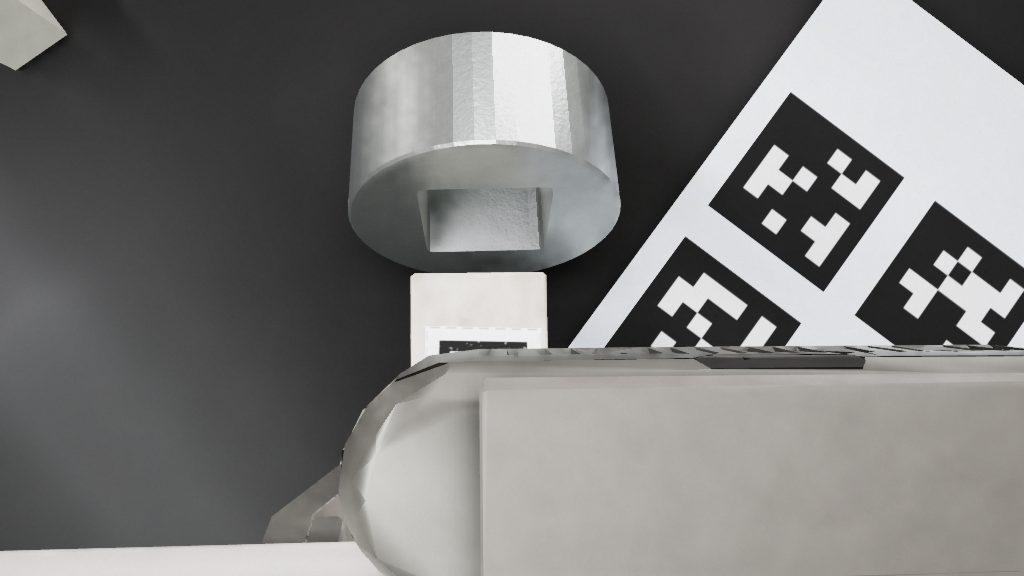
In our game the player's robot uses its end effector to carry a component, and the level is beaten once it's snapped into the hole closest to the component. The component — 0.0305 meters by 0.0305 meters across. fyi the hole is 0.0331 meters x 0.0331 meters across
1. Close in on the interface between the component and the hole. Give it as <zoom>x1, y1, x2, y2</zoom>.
<zoom>340, 80, 640, 380</zoom>
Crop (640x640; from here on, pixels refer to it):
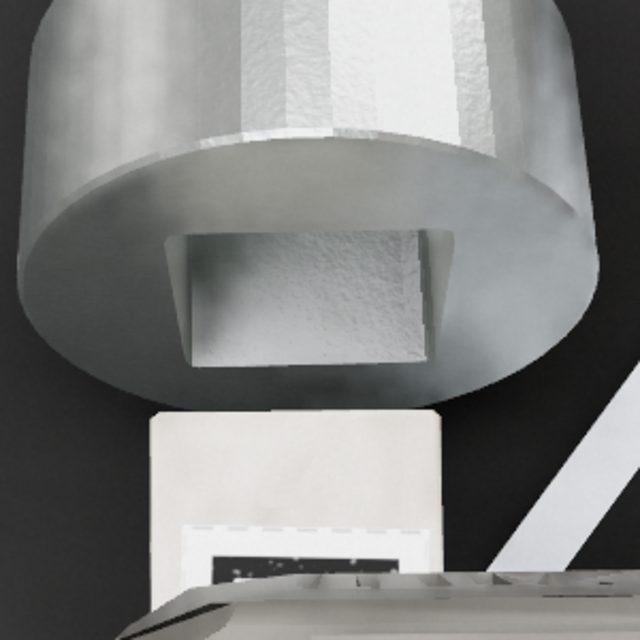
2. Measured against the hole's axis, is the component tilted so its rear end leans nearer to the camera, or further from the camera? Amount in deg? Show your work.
If it were straight, the component would be seen about 65° from end-on
It's seen about 86° from end-on
Its rear end leans 86 - 65 = 21° further from the camera, so its leading end points nearer to the camera
Answer: further, 21°
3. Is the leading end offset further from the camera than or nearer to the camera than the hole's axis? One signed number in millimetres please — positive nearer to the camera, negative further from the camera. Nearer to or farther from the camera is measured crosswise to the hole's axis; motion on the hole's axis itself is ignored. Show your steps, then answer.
Leading end at (295,421), hole at (310,303)
Gap along the axis ≈ 18.7 mm
Pushed straight in, it lands at (291,278)
Its miss has a component of 25.9 px nearer to the camera
Scale that way ≈ 4.13 px/mm
Offset = 25.9 / 4.13 = 6.3 mm
Answer: 6.3
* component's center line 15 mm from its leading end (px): (296,554)
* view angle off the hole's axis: 61°
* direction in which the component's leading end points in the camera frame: [-0.01, -1.00, 0.06]
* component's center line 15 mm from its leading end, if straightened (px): (298,546)
